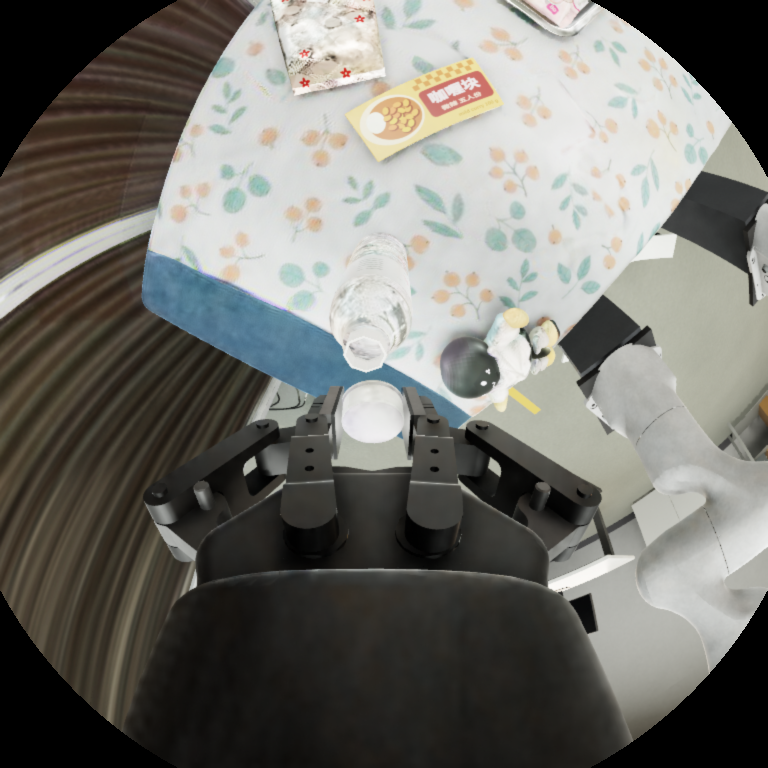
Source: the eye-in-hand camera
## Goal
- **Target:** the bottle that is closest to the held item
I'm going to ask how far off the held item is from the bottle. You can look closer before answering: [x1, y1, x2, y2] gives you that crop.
[340, 320, 470, 450]
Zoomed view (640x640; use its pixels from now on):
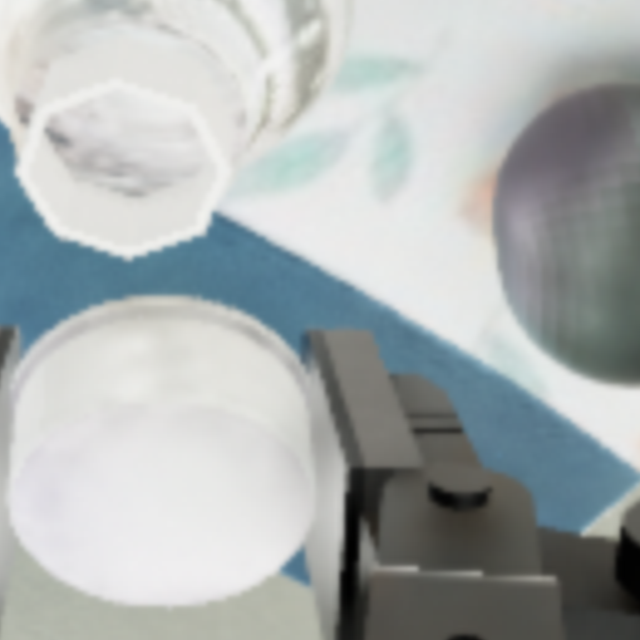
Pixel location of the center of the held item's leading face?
[161, 413]
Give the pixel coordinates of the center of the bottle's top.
[122, 172]
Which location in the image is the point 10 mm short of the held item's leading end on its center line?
[161, 483]
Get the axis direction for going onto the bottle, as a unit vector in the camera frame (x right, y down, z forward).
[0.03, -0.64, 0.77]
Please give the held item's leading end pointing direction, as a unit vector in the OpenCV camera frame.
[-0.03, -0.64, 0.77]
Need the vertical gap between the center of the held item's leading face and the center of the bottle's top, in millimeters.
35.4
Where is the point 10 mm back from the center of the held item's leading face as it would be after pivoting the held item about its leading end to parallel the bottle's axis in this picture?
[155, 483]
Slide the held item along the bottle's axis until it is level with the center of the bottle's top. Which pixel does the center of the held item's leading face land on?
[179, 212]
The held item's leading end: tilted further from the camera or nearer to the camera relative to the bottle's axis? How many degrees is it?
0°
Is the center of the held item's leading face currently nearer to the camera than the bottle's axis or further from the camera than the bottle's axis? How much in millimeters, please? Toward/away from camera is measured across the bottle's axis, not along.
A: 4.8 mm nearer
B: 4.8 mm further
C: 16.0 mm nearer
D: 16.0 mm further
B
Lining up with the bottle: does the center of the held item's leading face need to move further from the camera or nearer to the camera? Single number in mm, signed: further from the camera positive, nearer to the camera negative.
-4.8
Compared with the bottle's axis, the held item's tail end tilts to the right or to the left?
Right
